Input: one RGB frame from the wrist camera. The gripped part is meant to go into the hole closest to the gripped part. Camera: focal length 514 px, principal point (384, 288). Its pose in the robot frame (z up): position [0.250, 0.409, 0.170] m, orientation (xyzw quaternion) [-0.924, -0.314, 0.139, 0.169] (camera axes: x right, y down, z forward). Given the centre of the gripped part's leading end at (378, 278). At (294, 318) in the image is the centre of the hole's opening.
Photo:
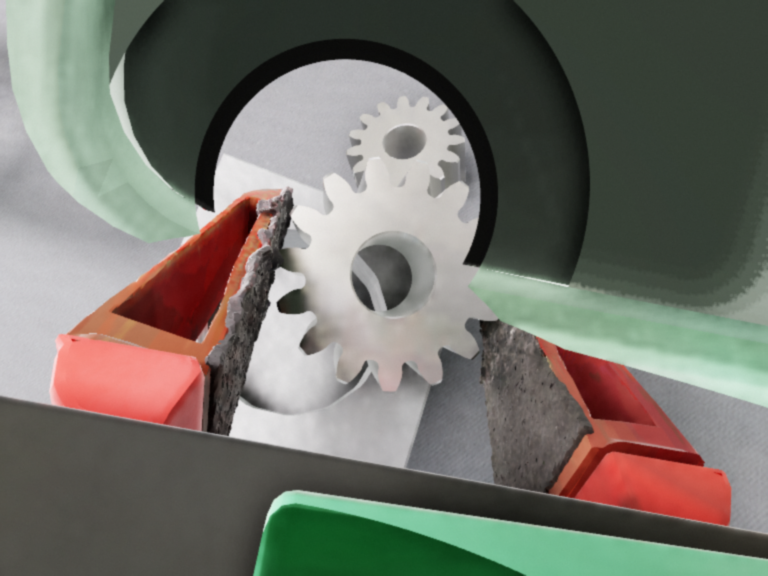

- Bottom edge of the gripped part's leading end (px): (376, 371)
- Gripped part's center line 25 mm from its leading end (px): (393, 274)
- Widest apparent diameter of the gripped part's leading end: 186 px
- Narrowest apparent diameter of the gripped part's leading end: 184 px
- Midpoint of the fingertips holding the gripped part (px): (386, 246)
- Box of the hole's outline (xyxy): [197, 229, 387, 415]
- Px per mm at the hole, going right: 4.4
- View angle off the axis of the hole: 9°
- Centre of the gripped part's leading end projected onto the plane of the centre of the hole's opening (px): (373, 285)
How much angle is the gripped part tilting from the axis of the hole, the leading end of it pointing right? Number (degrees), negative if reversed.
3
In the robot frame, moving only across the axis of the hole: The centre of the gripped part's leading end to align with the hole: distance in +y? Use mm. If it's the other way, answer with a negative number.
-18.1
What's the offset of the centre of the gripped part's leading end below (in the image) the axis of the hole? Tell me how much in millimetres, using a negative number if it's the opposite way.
-8.4
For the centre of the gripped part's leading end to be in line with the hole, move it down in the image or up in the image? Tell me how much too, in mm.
Down, 8.4 mm
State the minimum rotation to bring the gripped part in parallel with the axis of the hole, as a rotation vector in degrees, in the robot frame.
[-10, -6, 4]
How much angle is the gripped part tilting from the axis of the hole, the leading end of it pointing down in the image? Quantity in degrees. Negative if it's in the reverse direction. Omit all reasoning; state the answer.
-12
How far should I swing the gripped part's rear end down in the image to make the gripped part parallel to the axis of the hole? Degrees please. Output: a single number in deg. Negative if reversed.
-12
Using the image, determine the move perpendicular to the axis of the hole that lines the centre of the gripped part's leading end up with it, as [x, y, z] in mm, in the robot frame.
[-8.1, -18.1, 4.1]
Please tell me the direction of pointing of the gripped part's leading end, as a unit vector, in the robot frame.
[-0.45, 0.15, -0.88]
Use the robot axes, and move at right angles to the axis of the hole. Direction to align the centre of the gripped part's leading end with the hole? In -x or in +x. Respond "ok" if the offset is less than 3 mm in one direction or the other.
-x
